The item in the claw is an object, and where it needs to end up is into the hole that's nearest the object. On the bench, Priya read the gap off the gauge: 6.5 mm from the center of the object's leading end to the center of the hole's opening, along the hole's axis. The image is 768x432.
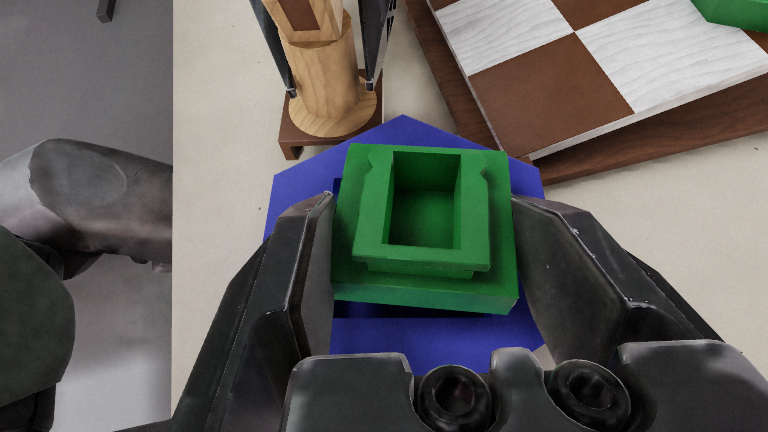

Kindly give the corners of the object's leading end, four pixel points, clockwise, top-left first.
(354, 164), (498, 172), (507, 315), (328, 299)

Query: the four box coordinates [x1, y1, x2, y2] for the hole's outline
[322, 174, 492, 318]

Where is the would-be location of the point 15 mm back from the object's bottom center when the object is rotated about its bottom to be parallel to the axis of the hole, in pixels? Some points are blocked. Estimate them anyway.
(422, 203)

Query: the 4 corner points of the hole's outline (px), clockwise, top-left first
(333, 177), (475, 174), (492, 317), (322, 318)

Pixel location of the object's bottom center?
(421, 230)

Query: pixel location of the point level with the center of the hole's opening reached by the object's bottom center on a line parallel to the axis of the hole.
(420, 240)

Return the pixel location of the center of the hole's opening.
(404, 240)

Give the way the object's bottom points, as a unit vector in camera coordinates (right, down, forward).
[0.04, 0.54, 0.84]

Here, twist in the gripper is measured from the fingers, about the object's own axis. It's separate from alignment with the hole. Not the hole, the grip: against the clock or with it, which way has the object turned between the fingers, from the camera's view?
with

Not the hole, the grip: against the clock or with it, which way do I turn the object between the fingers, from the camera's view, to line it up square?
against

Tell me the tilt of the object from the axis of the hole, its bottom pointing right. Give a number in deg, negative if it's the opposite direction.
-1

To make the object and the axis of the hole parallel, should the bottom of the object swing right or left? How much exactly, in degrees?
Right, 1 degree

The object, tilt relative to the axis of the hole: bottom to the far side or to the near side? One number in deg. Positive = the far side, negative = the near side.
-4

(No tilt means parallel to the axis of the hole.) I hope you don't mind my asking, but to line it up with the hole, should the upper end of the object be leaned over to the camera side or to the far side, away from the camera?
Camera side

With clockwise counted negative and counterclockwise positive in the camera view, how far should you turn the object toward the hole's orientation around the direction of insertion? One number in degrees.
+5°

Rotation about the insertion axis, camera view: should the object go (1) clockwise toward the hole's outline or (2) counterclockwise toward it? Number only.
2

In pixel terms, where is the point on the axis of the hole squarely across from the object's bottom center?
(404, 230)

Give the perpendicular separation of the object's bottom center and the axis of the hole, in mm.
4.7 mm
